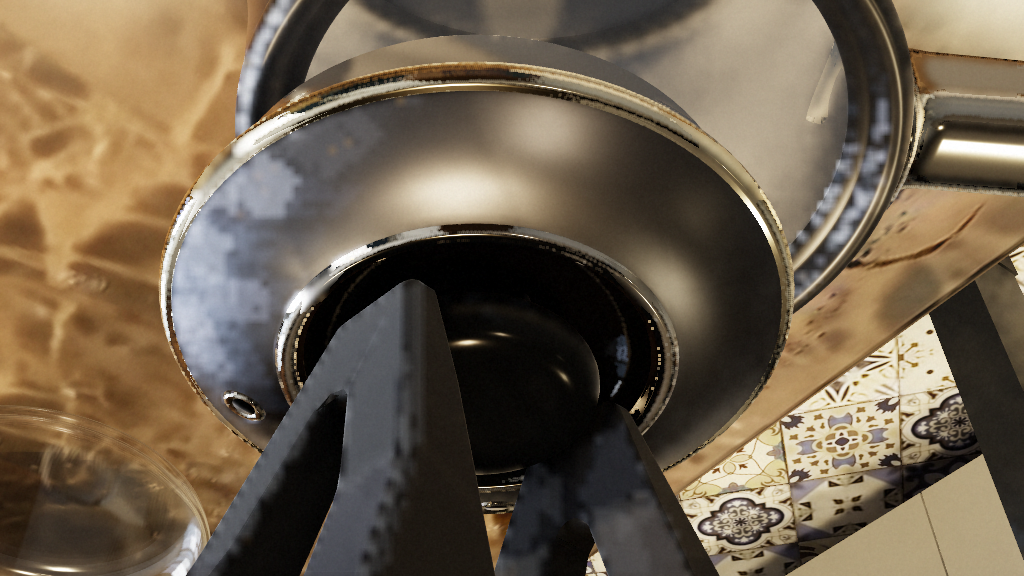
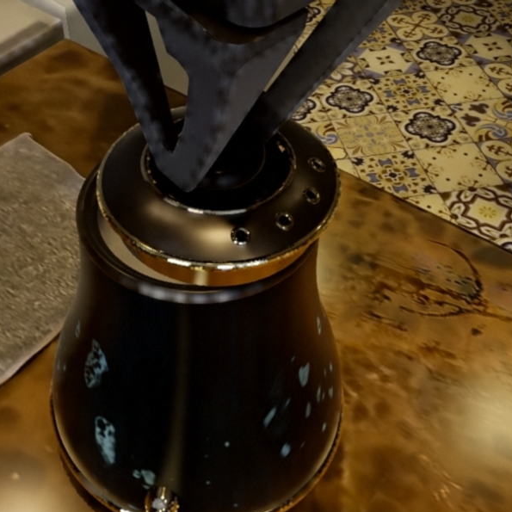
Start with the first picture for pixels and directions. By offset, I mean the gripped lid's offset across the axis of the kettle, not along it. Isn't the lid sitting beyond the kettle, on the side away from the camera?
Yes

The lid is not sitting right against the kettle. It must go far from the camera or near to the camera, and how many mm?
Near to the camera, by 6 mm.

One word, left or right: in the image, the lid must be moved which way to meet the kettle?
right
